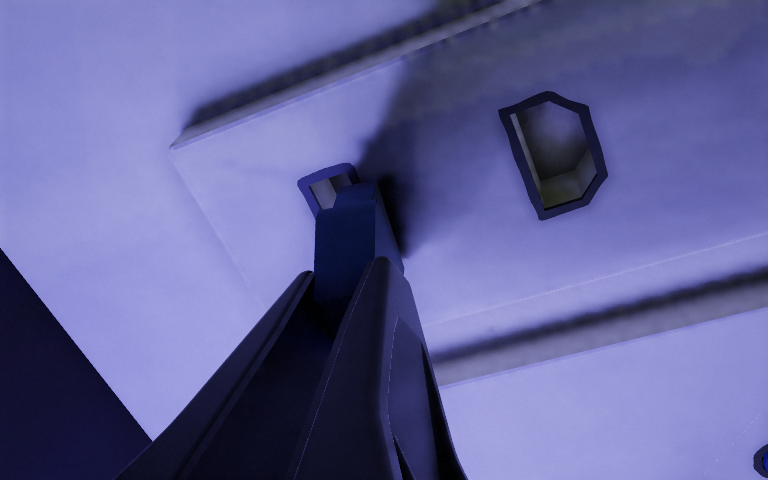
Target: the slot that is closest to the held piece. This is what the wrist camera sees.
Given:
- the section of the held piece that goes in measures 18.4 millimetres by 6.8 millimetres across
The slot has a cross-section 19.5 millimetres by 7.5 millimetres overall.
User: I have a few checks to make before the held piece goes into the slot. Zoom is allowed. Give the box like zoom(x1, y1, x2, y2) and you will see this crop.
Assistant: zoom(230, 100, 470, 340)
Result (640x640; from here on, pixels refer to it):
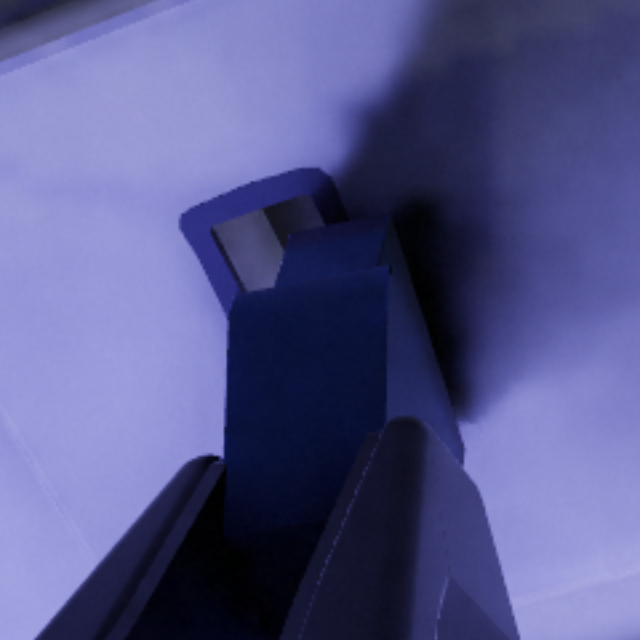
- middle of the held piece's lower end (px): (380, 345)
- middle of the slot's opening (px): (320, 332)
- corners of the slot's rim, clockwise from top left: (205, 226), (309, 190), (429, 432), (329, 462)
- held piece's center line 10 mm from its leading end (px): (360, 432)
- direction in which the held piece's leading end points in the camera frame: [0.10, -0.54, 0.84]
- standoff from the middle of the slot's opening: 2.2 mm
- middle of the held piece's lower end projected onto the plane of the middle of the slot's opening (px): (384, 328)
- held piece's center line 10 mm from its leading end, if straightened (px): (359, 428)

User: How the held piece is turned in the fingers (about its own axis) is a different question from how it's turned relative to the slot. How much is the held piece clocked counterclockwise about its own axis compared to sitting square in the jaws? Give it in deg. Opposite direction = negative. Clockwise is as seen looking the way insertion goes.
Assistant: -1

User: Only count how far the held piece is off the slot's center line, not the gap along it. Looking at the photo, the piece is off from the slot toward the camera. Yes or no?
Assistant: Yes

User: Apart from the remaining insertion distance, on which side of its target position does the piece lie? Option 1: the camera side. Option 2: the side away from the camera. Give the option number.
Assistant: 1

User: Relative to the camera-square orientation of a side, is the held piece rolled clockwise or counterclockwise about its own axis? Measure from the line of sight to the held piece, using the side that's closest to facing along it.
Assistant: counterclockwise

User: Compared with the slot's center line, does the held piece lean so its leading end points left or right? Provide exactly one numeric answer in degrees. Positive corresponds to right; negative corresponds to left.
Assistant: -1

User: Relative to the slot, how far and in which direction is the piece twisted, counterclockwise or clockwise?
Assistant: It's twisted 8° clockwise.

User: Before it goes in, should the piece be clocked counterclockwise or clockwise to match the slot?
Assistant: counterclockwise
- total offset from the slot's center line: 4.3 mm
